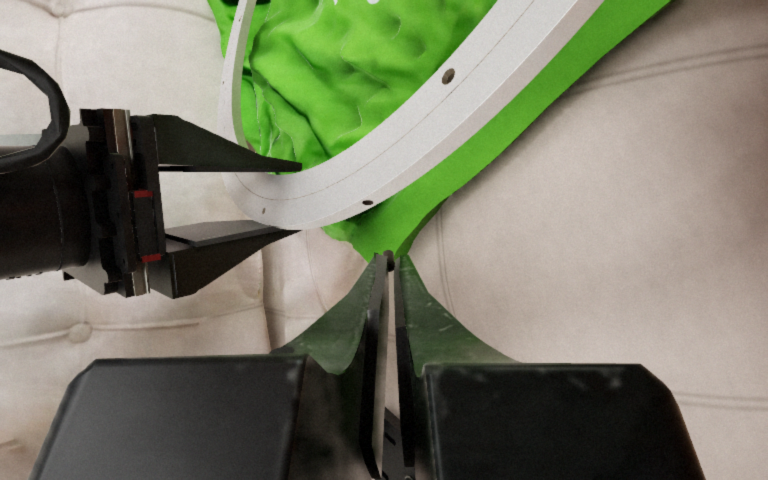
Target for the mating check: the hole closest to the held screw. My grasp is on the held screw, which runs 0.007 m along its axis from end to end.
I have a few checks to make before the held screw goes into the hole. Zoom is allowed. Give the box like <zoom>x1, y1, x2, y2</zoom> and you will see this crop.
<zoom>320, 190, 430, 300</zoom>
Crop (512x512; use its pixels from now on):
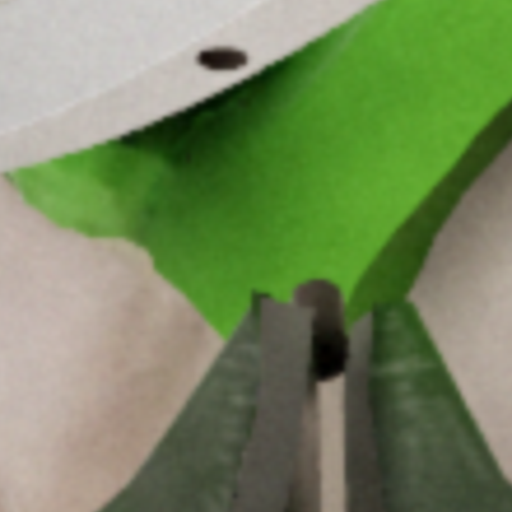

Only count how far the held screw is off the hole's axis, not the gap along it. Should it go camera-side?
No.

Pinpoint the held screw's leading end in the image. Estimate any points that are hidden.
(317, 298)

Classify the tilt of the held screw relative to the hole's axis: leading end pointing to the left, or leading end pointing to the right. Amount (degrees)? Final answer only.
Left, 1.2°

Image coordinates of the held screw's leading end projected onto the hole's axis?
(222, 314)

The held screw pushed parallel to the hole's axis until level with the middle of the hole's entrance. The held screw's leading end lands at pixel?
(312, 39)

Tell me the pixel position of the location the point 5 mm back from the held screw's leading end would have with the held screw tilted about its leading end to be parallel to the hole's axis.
(318, 359)

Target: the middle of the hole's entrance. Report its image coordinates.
(222, 59)

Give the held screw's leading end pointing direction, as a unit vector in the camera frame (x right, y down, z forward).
[-0.04, -0.67, 0.74]

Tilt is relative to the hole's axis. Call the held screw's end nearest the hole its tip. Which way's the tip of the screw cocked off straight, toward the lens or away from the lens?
Away

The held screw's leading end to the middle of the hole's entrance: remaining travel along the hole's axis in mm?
22.7 mm
